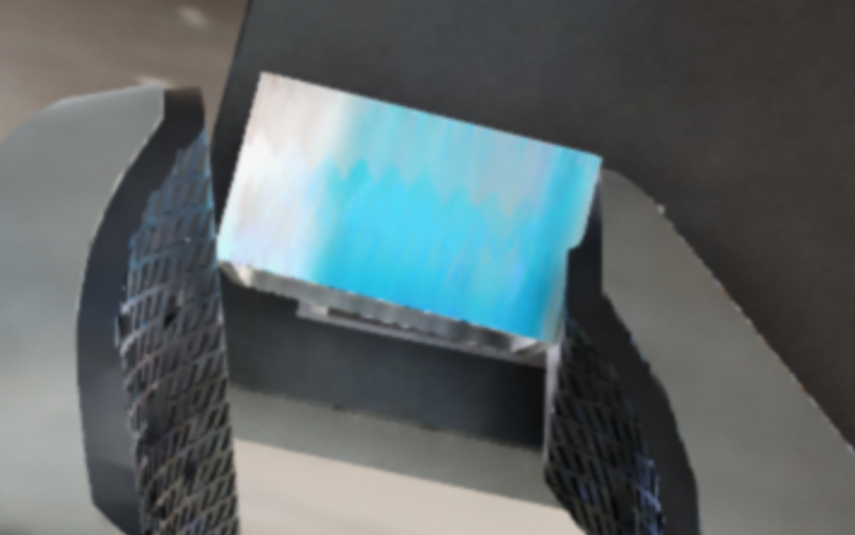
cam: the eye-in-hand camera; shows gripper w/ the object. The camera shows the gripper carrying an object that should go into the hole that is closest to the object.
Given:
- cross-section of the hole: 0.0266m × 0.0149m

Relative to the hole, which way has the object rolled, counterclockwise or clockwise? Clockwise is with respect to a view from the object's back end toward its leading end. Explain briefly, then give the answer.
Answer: Across its leading end, its midline runs from [253, 204] to [544, 277]
Matched to the hole, that would run from [252, 209] to [545, 272]
So it's rolled about 2° clockwise
Answer: Clockwise
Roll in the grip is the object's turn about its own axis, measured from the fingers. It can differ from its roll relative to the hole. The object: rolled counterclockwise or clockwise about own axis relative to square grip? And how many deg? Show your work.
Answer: Across its leading end, its midline runs from [253, 204] to [544, 277]
Square in the fingers, that would run from [248, 245] to [548, 236]
So it's rolled about 16° clockwise
Answer: Clockwise, 16 degrees
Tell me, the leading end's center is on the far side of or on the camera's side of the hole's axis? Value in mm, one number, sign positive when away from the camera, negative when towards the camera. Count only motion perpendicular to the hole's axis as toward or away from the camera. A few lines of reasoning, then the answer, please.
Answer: Leading end at [398, 240], hole at [482, 260]
Gap along the axis ≈ 2.7 mm
Pushed straight in, it lands at [398, 250]
Its miss has a component of 2.5 px away from the camera
Scale that way ≈ 11.26 px/mm
Offset = 2.5 / 11.26 = 0.2 mm
Answer: 0.2
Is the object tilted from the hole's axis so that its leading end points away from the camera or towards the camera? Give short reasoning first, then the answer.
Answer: Leading end at [398, 240]
20 mm back along its center line: [402, 215]
If it were straight, that would be at [400, 159]
The difference has a component of 53.5 px towards the camera
At about 12.74 px/mm, that's 53.5 / 12.74 = 4.2 mm
Its back end leans asin(4.2 / 20) = 12° that way, so its leading end points away from the camera
Answer: Away
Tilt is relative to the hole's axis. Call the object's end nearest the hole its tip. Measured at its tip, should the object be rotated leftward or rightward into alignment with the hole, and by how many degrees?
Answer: Rightward, 2°
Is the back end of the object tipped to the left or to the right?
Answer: right
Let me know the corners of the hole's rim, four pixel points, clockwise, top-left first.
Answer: [349, 149], [650, 210], [622, 377], [310, 311]
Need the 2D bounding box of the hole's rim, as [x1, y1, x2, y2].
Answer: [310, 149, 650, 377]
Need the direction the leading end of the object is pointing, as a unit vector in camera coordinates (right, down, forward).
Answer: [-0.01, 0.19, 0.98]
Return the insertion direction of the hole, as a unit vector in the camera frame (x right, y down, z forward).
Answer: [-0.01, 0.40, 0.92]
